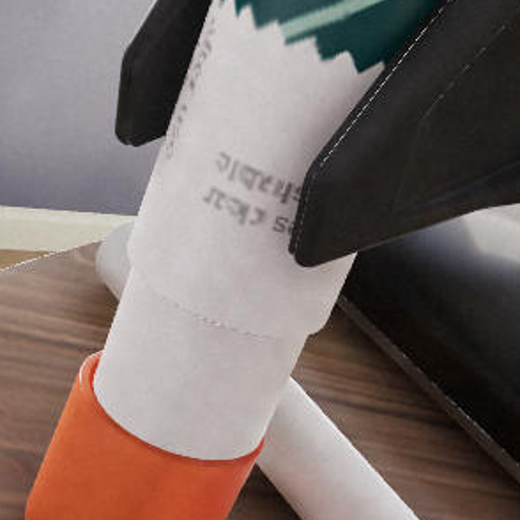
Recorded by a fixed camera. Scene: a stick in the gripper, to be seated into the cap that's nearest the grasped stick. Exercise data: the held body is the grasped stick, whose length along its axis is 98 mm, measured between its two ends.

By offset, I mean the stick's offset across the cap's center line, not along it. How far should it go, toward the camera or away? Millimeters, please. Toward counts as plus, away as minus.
-2.6 mm

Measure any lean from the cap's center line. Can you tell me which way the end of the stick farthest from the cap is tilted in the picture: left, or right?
Left

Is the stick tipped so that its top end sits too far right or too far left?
left
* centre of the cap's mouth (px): (174, 403)
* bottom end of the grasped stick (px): (179, 404)
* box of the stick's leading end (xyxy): [93, 354, 262, 459]
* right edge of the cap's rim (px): (256, 441)
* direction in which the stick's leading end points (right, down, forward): [-0.34, 0.82, 0.46]
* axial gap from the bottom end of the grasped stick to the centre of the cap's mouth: 1.6 mm
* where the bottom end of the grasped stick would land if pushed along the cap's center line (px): (175, 414)
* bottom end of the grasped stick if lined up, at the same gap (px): (178, 393)
